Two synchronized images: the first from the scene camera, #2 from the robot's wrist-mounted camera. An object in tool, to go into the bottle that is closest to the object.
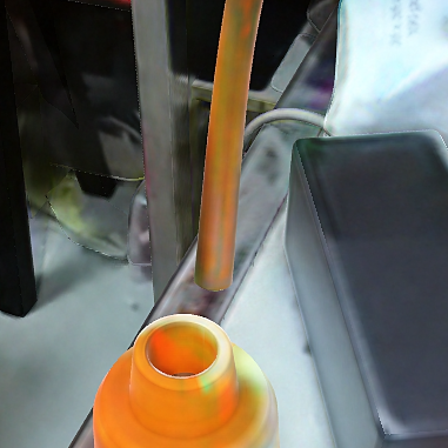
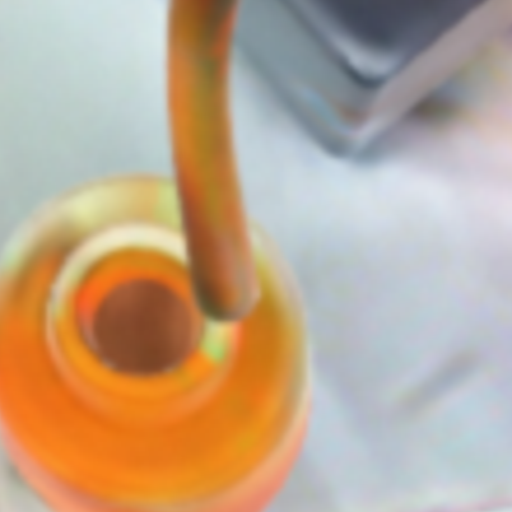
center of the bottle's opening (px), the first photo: [182, 348]
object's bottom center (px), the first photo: [211, 284]
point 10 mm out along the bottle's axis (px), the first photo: [180, 314]
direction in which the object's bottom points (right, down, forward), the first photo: [-0.13, 0.83, 0.54]
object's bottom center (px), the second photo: [224, 295]
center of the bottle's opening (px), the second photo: [140, 308]
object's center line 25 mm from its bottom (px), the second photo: [231, 177]
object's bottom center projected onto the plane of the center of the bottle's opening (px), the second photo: [220, 333]
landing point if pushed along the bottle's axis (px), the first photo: [212, 375]

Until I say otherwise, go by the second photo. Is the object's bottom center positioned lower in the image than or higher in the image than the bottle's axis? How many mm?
2.9 mm lower

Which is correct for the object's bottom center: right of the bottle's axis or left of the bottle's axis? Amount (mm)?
9.0 mm right

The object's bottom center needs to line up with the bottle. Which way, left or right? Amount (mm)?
9.0 mm left

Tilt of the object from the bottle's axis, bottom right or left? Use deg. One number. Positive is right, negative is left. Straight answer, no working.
-1

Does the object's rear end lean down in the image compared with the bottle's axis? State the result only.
no

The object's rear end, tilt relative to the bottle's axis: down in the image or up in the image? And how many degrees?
16 deg up

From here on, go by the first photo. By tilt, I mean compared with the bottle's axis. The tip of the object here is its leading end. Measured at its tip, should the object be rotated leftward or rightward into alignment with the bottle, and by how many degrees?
Rightward, 9°

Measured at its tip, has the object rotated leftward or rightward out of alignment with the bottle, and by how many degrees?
Leftward, 9°
